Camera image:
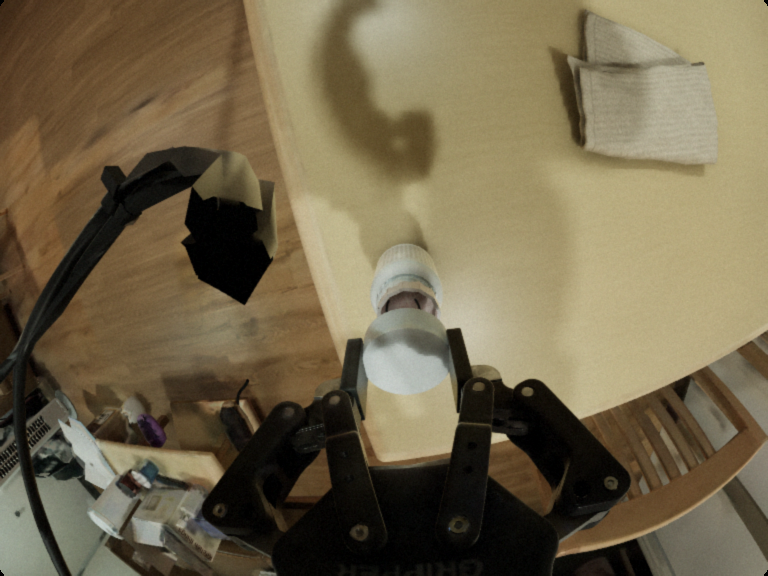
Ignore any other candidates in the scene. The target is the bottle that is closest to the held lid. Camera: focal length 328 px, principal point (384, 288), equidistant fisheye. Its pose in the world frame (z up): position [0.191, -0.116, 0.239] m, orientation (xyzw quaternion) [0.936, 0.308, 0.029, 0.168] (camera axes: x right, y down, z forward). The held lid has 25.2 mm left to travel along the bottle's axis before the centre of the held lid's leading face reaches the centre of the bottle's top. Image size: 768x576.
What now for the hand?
Swing the held lid's rear end 9 deg closer to the camera, pivoting on its leading end. Shift the held lid 0.0020 m right and 0.0031 m closer to the camera. Then slide it straight on.
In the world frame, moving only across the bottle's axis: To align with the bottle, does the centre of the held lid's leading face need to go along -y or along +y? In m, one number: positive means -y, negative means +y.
-0.0037
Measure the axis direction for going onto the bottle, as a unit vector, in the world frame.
[0.00, 0.00, -1.00]
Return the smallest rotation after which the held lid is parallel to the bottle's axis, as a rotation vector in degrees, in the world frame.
[-7, -6, 0]
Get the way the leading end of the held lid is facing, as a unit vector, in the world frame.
[-0.11, 0.12, -0.99]
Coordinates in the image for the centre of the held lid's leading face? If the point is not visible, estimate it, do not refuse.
(406, 343)
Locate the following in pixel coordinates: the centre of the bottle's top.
(408, 317)
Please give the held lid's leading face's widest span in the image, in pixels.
84
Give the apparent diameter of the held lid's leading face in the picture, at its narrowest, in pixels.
66
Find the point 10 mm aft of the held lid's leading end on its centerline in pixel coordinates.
(406, 355)
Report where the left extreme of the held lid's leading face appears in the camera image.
(364, 344)
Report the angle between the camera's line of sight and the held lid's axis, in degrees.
38
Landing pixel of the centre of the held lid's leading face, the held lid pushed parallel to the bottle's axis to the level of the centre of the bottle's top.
(405, 322)
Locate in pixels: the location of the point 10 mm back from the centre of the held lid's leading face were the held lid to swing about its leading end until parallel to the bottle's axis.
(406, 353)
